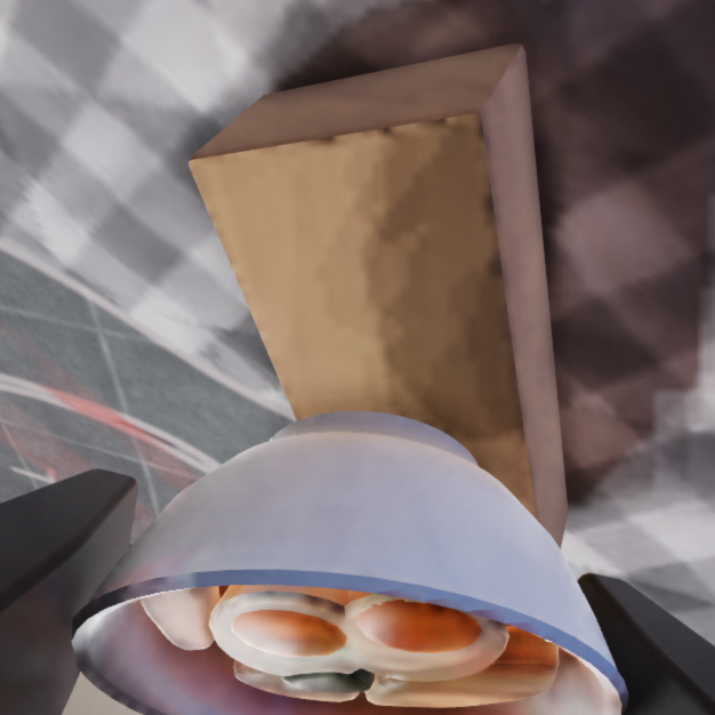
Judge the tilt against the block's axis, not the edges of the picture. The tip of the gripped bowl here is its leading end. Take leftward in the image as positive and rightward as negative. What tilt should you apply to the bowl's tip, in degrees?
-15.8°
